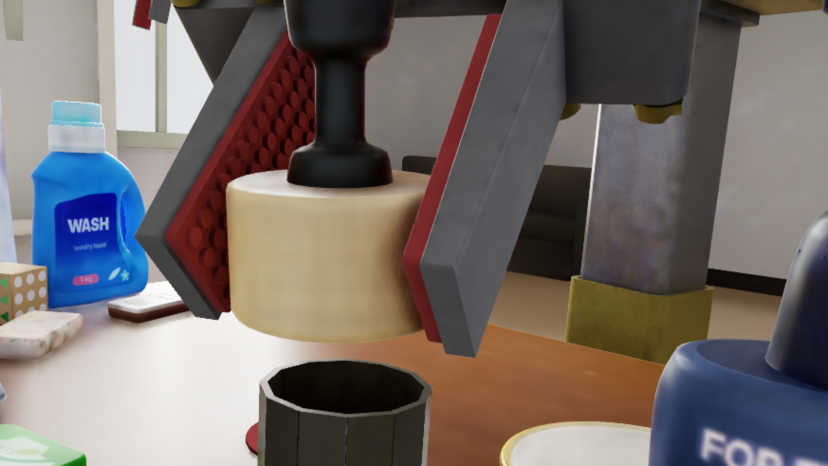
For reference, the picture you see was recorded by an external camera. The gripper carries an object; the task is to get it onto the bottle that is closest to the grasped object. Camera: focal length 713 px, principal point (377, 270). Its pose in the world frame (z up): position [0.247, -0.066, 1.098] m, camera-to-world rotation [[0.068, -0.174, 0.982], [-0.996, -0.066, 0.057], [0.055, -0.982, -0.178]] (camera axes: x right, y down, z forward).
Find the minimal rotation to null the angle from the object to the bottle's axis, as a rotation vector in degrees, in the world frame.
[2, 5, 0]
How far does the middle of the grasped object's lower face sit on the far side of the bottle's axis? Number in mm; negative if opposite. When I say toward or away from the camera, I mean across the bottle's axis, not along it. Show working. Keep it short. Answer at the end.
Lower end at (340, 308), bottle at (346, 384)
Gap along the axis ≈ 15.8 mm
Pushed straight on, it lands at (336, 394)
Its miss has a component of 10.7 px to the near side
Scale that way ≈ 1.9 px/mm
Offset = 10.7 / 1.9 = 5.6 mm
Answer: -5.6
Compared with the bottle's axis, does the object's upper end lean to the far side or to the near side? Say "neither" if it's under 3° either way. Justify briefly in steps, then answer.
If it were straight, the object would be seen about 77° from end-on
It's seen about 72° from end-on
Its upper end leans 77 - 72 = 5° to the near side, so its lower end points to the far side
Answer: Near side
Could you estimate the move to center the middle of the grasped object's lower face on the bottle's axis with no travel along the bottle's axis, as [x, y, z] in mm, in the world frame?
[5.7, -1.2, 0.0]
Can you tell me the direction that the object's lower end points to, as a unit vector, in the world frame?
[0.09, -0.04, -1.00]
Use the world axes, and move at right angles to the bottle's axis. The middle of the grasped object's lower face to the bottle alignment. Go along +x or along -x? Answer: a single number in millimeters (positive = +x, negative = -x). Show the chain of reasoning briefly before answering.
Move right ≈ 1.7 mm, along [0.10, -0.99, 0.00]
Move to the far side ≈ 5.6 mm, along [0.99, 0.10, 0.00]
x: 1.7 × 0.1 + 5.6 × 0.99 = 5.7 mm
Answer: 5.7
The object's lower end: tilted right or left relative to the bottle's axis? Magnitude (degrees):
Right, 3°
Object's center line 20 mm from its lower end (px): (340, 193)
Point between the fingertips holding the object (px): (309, 283)
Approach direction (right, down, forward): [-0.05, 0.98, 0.18]
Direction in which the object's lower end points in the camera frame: [-0.01, 0.97, 0.26]
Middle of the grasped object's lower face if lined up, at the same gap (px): (350, 301)
